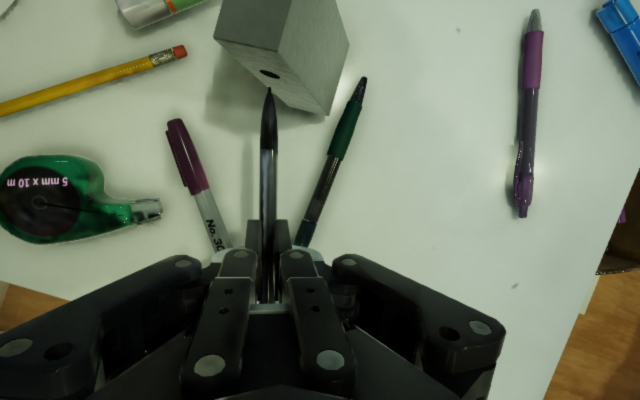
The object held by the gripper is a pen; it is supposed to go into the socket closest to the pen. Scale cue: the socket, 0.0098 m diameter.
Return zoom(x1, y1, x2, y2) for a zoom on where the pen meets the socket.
zoom(200, 50, 310, 160)
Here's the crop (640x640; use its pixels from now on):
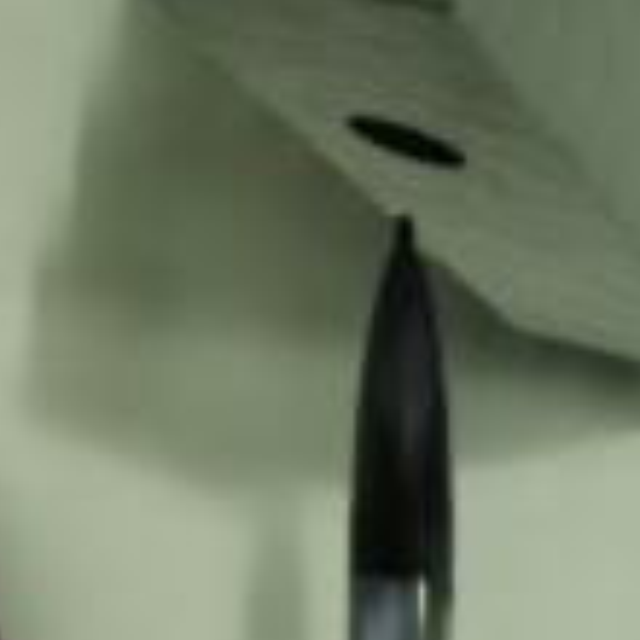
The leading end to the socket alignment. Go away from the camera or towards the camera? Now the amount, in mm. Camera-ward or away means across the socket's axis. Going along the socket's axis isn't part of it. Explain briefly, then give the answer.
Leading end at (405, 217), socket at (406, 142)
Gap along the axis ≈ 5.7 mm
Pushed straight in, it lands at (425, 147)
Its miss has a component of 1.9 px towards the camera
Scale that way ≈ 3.11 px/mm
Offset = 1.9 / 3.11 = 0.6 mm
Final answer: Away, 0.6 mm
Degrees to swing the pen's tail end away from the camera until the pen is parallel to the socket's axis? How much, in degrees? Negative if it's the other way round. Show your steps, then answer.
If it were straight, the pen would be seen about 78° from end-on
It's seen about 79° from end-on
Its tail end leans 79 - 78 = 1° away from the camera, so its leading end points towards the camera
Final answer: -1
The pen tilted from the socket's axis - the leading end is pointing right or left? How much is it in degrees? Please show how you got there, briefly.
Leading end at (405, 217)
30 mm back along its center line: (400, 599)
If it were straight, that would be at (301, 582)
The difference has a component of 99.6 px right
At about 12.72 px/mm, that's 99.6 / 12.72 = 7.8 mm
Its tail end leans asin(7.8 / 30) = 15° that way, so its leading end points left
Final answer: Left, 15°
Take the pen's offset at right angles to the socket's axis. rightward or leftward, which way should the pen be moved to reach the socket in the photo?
leftward
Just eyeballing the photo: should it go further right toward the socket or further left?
It should go further left.
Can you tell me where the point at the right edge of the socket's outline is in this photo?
(466, 163)
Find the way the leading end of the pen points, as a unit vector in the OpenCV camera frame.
[0.03, -0.99, -0.10]
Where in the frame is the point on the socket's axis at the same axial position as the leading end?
(386, 212)
